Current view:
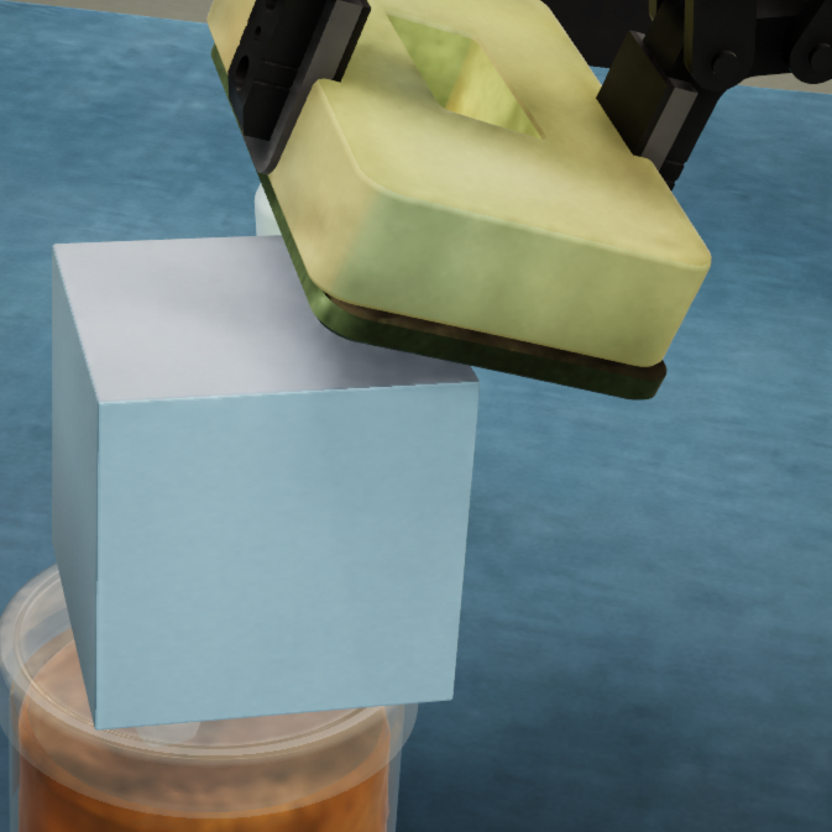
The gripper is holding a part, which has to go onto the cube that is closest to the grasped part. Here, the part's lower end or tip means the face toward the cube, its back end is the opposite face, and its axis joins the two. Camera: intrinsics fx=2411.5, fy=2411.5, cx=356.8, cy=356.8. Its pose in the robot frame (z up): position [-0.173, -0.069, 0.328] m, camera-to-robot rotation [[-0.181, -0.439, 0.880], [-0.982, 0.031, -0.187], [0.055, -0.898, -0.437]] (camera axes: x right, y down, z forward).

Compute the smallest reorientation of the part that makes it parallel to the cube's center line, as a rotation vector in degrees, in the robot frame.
[-17, 7, 0]
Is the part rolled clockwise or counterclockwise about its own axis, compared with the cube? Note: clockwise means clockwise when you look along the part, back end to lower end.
counterclockwise
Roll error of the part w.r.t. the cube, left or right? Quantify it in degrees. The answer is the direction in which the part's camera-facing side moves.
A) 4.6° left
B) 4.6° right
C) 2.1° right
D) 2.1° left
C
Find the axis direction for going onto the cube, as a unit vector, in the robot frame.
[0.00, 0.00, -1.00]
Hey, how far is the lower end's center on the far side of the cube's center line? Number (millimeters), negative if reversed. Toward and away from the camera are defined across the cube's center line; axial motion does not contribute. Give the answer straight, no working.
9
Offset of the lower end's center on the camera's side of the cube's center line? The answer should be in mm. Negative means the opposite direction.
-9
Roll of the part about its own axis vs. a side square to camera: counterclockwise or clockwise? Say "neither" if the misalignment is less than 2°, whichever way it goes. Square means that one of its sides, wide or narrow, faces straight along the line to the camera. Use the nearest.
counterclockwise
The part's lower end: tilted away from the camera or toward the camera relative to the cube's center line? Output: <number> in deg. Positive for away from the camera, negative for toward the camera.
3.7
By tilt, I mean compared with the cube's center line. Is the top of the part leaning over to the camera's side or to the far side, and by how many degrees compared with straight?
To the camera's side, 3.7 degrees.
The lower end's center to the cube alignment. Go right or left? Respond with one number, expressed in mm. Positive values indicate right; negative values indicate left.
-30
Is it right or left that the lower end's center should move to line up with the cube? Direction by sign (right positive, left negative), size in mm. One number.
-30
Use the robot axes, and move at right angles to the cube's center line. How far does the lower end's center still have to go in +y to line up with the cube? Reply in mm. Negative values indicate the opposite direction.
31
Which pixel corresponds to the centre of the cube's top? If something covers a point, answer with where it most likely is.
[256, 308]
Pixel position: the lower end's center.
[418, 214]
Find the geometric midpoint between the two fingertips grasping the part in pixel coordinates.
[433, 181]
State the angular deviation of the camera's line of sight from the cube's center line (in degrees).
65.1°
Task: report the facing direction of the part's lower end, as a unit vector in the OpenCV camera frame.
[-0.36, 0.81, 0.47]
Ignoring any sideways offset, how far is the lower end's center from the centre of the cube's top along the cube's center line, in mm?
18 mm
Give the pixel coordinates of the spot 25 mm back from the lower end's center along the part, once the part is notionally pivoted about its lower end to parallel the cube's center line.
[427, 90]
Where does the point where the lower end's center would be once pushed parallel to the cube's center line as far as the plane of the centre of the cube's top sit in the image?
[412, 298]
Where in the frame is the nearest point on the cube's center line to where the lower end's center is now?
[259, 223]
